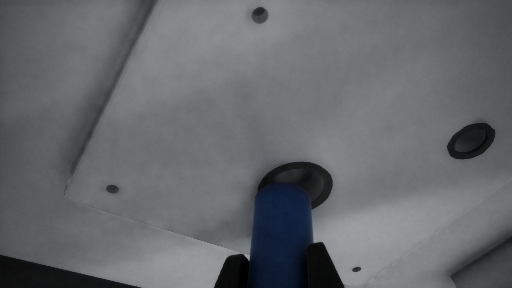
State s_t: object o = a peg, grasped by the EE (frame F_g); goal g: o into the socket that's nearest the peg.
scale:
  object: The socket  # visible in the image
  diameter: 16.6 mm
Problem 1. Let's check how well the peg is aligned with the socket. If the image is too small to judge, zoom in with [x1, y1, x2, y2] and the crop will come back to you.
[170, 98, 360, 288]
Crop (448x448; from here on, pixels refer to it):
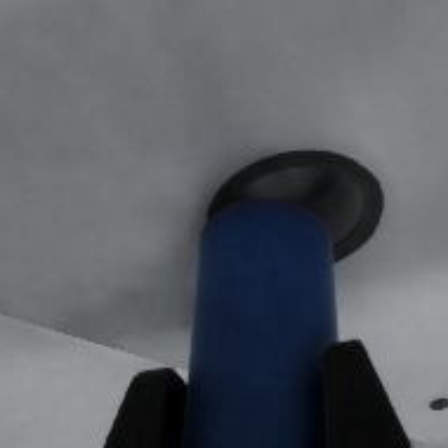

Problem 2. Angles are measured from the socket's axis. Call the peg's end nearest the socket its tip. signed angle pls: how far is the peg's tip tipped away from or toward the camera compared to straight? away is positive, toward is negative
+1.5°

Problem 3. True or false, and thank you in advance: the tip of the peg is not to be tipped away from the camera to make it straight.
True

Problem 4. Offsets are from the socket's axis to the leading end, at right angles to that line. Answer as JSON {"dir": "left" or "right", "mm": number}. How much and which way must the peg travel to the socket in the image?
{"dir": "right", "mm": 4.2}

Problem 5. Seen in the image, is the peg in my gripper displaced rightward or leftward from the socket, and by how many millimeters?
Leftward, 4.2 mm

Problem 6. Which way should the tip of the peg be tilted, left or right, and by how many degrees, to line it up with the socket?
Left, 7.3 degrees

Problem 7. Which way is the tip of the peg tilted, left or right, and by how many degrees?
Right, 7.3 degrees

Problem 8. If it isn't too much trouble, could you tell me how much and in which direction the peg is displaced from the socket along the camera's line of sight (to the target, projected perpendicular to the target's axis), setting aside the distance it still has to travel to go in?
1.1 mm away from the camera

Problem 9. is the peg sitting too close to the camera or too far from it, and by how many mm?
too far from the camera, 1.1 mm

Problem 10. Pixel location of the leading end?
(265, 242)

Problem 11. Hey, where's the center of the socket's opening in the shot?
(295, 216)

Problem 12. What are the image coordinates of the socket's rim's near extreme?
(286, 168)

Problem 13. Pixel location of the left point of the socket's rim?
(227, 229)

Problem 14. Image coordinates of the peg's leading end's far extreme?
(274, 284)

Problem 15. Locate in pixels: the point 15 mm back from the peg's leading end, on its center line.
(266, 346)

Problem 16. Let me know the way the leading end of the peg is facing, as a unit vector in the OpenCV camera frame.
[0.04, -0.64, 0.77]

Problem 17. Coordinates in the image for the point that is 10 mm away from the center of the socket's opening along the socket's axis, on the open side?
(309, 281)

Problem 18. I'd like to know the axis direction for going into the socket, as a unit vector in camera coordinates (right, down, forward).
[-0.09, -0.64, 0.76]

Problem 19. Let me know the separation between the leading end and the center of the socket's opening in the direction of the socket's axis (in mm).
2.1

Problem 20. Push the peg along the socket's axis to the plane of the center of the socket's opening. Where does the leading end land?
(262, 229)

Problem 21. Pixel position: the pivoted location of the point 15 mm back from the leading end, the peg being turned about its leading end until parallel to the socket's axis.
(284, 346)

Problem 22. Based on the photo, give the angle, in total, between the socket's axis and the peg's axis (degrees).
7.4
